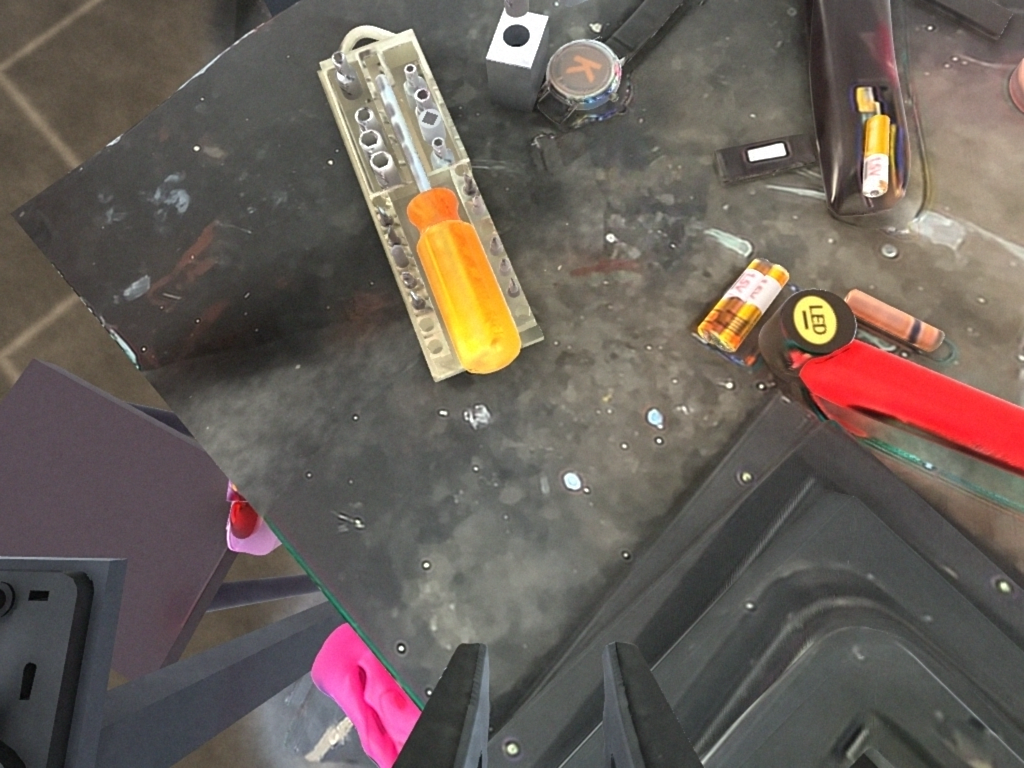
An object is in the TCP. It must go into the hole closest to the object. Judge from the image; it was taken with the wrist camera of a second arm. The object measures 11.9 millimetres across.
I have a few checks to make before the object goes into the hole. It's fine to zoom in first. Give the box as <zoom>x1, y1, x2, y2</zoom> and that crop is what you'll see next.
<zoom>480, 0, 580, 100</zoom>
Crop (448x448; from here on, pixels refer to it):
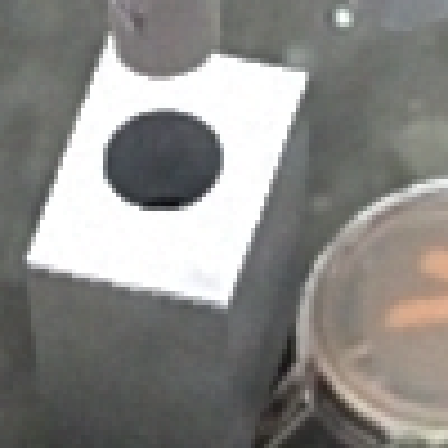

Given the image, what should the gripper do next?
Tilt the object's top 3 degrees right and 9 degrees to the near side, pivoting on its bottom. Shift the object 1 mm left and 3 mm to the far side. Then guide it straight in.
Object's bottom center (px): (167, 45)
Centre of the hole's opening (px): (162, 160)
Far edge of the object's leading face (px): (166, 10)
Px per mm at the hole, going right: 8.4
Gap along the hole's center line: 18 mm
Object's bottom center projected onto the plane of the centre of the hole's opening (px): (172, 179)
